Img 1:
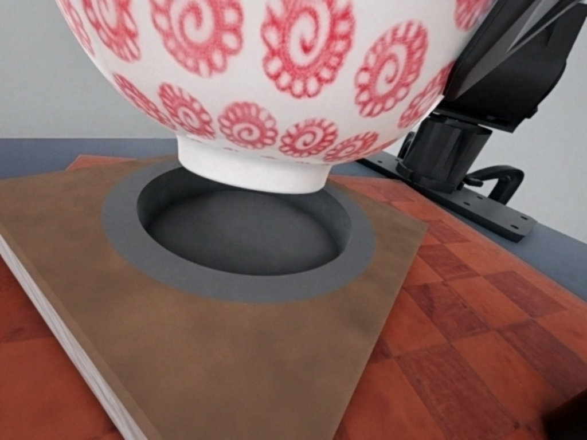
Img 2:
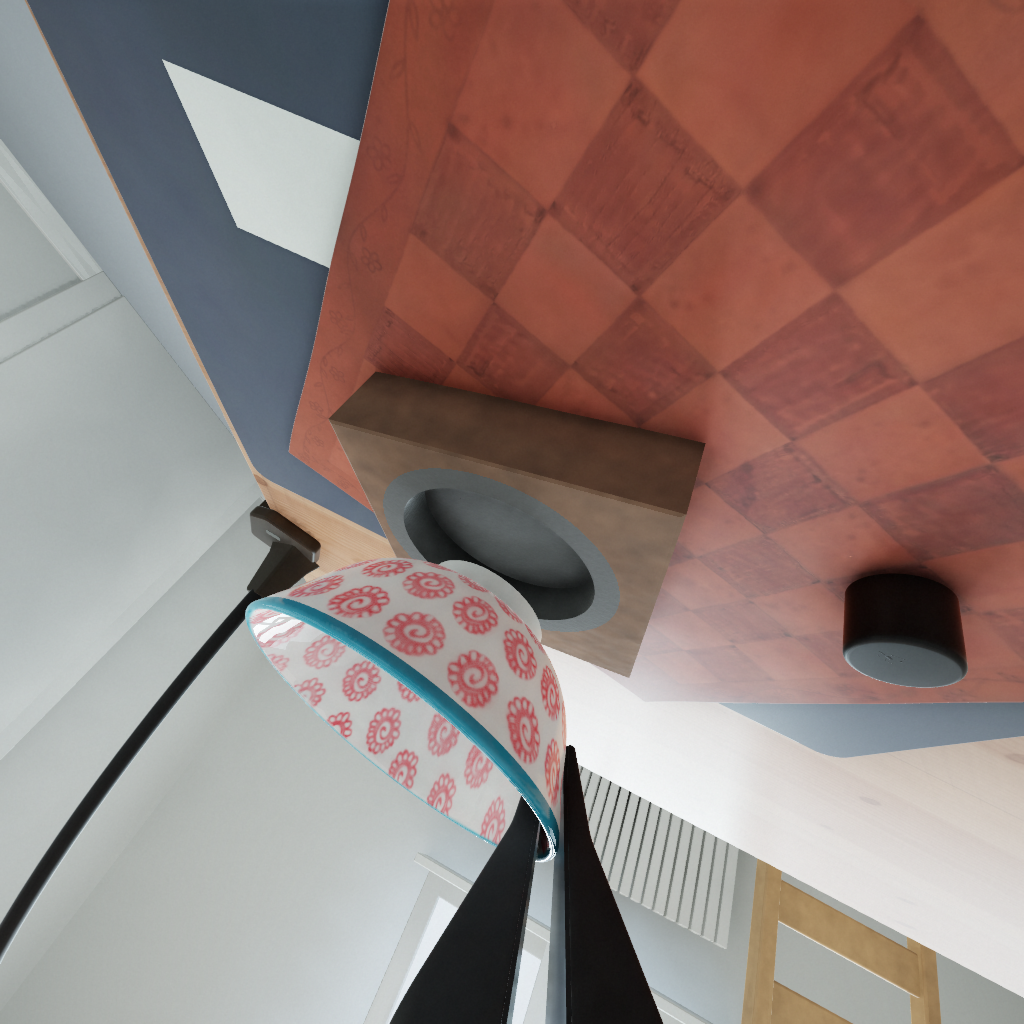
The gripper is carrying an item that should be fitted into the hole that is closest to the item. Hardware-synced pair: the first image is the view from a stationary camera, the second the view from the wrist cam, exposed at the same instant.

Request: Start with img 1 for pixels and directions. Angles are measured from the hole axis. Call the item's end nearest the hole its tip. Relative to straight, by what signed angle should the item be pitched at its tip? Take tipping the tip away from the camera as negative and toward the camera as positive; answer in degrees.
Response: -10.7°
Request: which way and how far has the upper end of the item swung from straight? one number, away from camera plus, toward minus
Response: +10.7°
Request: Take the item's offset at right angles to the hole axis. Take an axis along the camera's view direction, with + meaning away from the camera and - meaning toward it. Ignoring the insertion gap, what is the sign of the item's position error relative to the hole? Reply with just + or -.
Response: -
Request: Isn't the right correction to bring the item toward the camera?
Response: No
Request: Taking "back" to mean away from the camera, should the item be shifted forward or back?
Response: back
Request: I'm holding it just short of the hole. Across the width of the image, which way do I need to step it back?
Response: To the right.
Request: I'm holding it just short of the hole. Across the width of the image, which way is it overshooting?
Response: To the left.
